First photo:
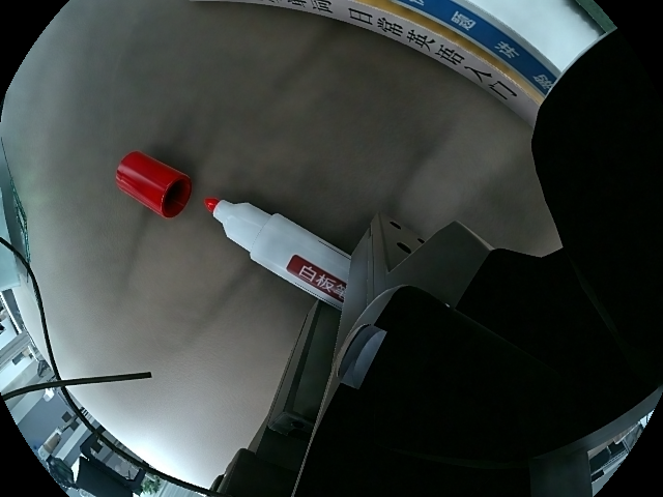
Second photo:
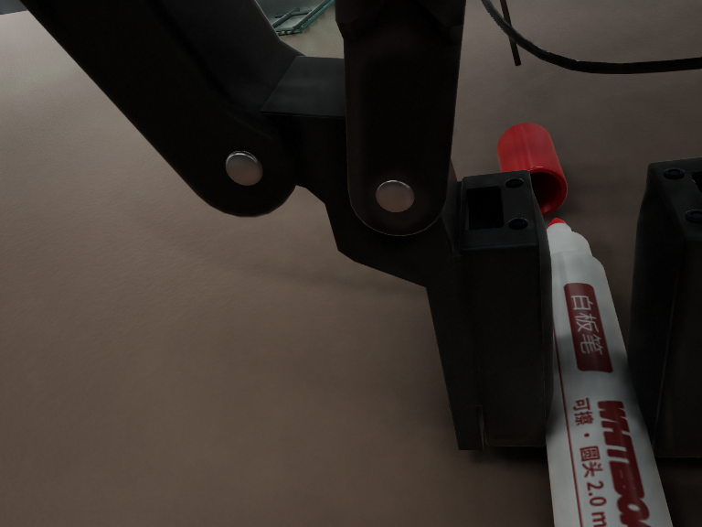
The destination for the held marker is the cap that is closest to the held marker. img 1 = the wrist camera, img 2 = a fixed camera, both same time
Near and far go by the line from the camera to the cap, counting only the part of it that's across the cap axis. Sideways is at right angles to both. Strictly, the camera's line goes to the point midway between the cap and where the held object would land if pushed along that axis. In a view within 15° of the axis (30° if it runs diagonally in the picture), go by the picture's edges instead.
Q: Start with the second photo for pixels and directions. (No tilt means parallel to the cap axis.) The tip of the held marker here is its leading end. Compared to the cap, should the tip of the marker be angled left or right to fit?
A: Left.

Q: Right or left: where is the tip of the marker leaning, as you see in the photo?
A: right

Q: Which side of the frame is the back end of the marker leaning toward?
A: Left

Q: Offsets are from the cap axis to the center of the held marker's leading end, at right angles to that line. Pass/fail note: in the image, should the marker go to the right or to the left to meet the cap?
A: To the left

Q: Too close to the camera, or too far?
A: Too far.

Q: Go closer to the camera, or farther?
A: Closer.

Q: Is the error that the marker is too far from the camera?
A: Yes
